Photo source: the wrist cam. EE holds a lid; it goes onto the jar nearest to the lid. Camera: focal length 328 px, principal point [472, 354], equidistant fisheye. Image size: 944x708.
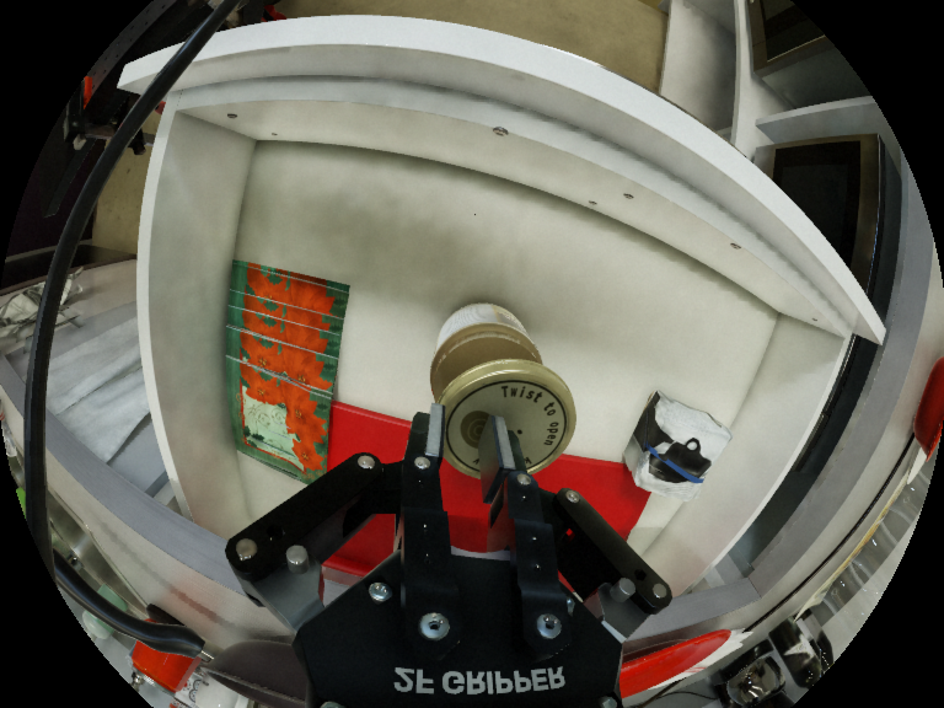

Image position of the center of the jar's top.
[489, 391]
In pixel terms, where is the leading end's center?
[505, 422]
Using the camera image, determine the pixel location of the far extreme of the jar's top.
[498, 437]
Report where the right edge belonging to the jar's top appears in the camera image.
[544, 380]
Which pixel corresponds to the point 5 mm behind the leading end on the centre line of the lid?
[506, 428]
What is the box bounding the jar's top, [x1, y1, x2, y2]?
[432, 336, 544, 437]
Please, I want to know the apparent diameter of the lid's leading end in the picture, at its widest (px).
142 px
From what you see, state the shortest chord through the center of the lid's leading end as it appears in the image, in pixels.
111 px
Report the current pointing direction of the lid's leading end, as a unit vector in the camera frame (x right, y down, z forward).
[-0.05, -0.43, 0.90]
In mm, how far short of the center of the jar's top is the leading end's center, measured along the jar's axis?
30.1 mm
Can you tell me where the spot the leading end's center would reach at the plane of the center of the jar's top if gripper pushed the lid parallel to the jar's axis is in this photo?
[499, 395]
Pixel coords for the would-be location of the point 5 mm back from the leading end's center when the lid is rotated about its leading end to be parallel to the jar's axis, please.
[506, 427]
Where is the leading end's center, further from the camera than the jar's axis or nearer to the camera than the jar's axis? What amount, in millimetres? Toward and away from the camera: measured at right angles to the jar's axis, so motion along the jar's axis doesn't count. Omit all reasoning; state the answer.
further, 4.4 mm
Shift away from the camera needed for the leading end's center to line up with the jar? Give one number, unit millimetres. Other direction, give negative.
-4.4
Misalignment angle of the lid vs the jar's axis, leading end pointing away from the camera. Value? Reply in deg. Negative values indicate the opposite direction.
-6
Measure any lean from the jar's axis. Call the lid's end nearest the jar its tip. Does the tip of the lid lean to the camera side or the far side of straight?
It leans to the camera side, by 6°.
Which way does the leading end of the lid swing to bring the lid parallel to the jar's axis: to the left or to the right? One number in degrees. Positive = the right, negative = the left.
0
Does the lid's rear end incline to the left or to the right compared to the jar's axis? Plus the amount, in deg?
0°
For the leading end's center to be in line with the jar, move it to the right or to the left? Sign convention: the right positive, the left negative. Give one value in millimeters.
-5.2
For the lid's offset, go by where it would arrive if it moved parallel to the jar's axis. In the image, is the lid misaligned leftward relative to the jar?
No
